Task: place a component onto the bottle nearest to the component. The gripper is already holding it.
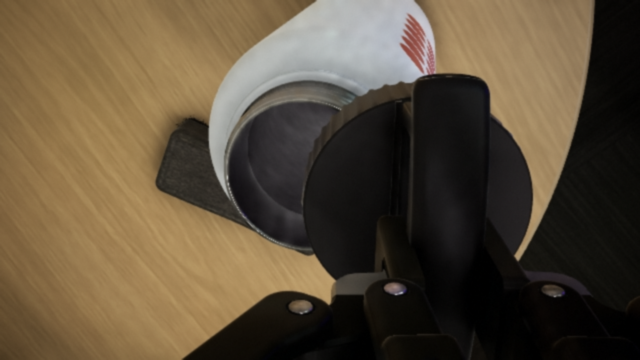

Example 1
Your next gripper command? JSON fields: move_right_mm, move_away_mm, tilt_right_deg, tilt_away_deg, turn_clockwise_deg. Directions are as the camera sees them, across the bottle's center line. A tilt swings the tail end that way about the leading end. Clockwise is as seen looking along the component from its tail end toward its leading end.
{"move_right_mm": -34.0, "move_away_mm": 10.9, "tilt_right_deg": -9, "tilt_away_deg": 3, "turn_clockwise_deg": 0}
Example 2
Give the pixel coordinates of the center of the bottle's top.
(304, 178)
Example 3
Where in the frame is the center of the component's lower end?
(408, 183)
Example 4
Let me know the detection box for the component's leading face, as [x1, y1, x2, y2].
[304, 81, 513, 275]
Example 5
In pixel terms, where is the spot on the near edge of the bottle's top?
(324, 99)
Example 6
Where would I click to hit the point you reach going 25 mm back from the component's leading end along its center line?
(419, 215)
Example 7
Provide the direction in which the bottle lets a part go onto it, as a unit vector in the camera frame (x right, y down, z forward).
[0.16, -0.37, 0.92]
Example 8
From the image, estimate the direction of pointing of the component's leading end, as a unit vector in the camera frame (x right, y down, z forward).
[0.00, -0.35, 0.93]
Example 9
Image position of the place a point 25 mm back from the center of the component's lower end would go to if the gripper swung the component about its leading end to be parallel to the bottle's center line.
(405, 216)
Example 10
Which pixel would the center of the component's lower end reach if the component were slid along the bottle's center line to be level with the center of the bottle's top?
(409, 177)
